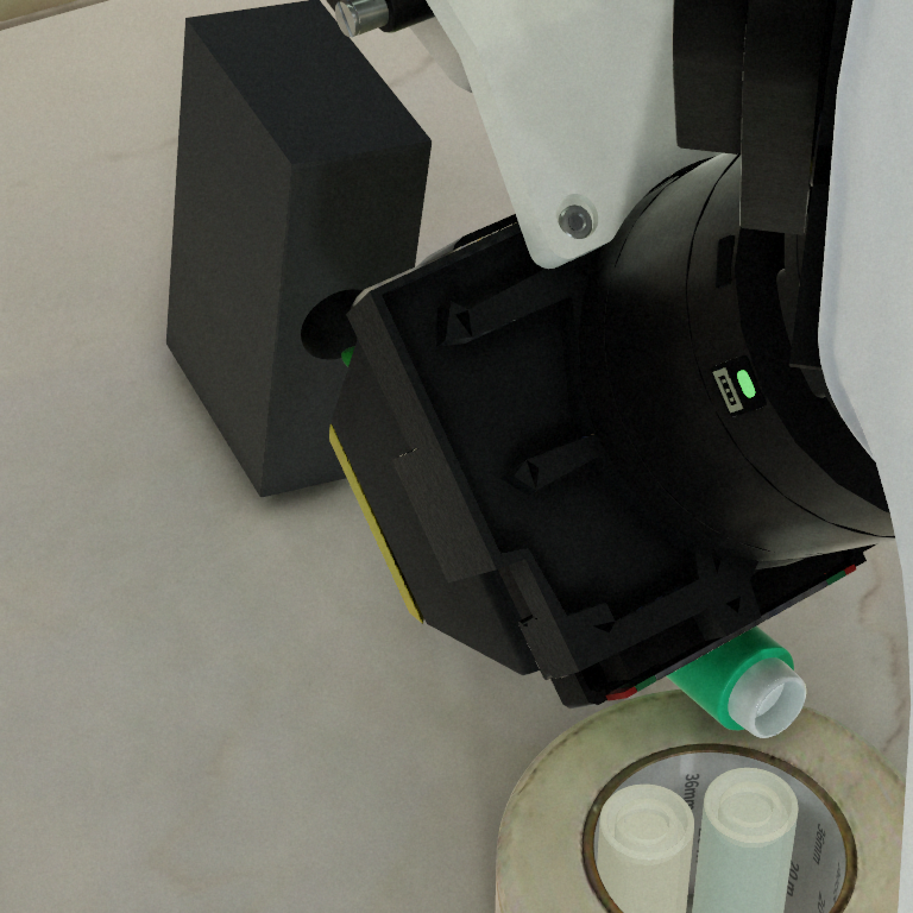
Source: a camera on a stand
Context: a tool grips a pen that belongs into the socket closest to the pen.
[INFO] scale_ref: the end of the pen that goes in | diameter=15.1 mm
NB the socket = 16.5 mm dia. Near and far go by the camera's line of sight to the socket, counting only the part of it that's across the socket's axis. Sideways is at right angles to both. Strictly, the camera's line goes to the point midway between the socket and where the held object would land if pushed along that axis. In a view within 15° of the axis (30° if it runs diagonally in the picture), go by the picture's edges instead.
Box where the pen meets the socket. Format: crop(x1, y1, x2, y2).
crop(280, 240, 450, 410)
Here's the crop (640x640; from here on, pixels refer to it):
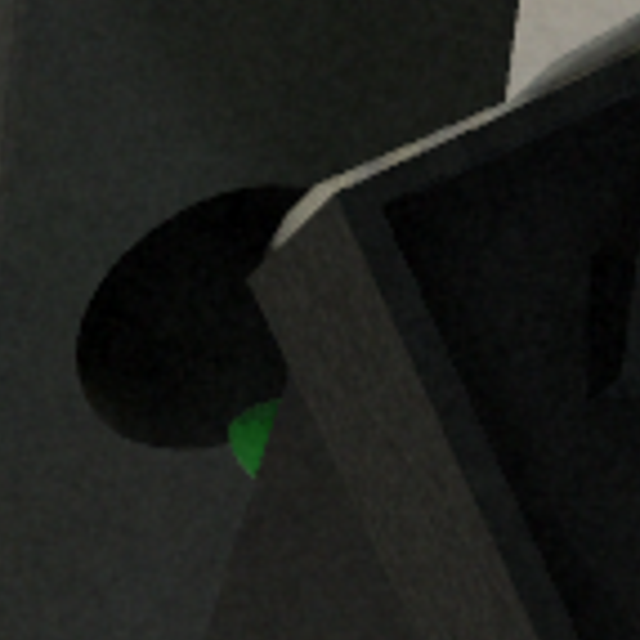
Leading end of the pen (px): (260, 411)
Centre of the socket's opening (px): (226, 318)
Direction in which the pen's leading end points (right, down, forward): [-0.57, -0.48, 0.67]
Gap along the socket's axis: 3.7 mm
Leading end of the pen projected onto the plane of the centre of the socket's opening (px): (230, 367)

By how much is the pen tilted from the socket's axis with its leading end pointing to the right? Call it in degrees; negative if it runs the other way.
-11

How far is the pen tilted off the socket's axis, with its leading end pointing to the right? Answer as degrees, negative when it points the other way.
-11

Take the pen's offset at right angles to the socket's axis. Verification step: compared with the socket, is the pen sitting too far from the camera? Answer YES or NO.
YES

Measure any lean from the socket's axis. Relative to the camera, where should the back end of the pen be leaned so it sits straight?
Away from the camera

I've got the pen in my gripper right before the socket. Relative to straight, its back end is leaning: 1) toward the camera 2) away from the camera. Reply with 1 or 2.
1
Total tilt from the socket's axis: 11°
